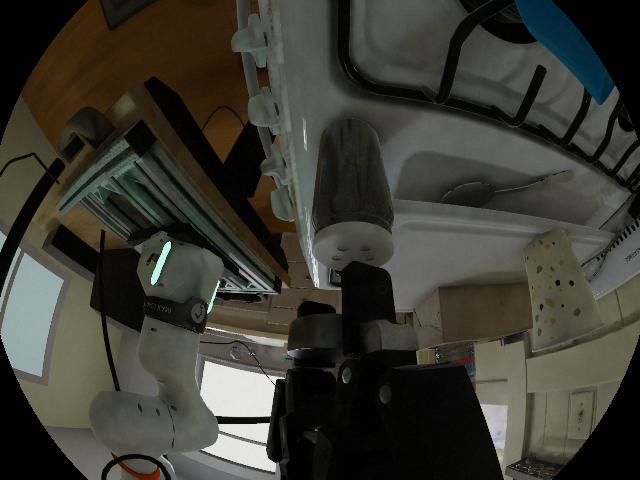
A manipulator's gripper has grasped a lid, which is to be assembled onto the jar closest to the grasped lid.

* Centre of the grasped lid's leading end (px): [336, 328]
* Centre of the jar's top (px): [353, 255]
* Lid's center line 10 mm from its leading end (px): [335, 349]
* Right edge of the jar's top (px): [394, 255]
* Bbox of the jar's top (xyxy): [311, 232, 395, 272]
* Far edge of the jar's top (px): [352, 272]
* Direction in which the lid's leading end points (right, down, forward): [0.06, -0.78, 0.62]
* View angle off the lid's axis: 73.7 degrees
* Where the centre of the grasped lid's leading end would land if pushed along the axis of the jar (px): [338, 267]
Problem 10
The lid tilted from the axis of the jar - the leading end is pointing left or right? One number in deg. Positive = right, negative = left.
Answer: -0.9
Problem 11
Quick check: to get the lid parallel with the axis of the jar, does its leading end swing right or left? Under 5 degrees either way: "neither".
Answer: neither
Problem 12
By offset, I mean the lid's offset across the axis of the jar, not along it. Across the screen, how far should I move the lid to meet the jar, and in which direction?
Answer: 7.0 mm to the right
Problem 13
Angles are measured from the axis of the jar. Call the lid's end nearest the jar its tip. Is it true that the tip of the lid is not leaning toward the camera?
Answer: Yes
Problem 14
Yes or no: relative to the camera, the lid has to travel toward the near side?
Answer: Yes
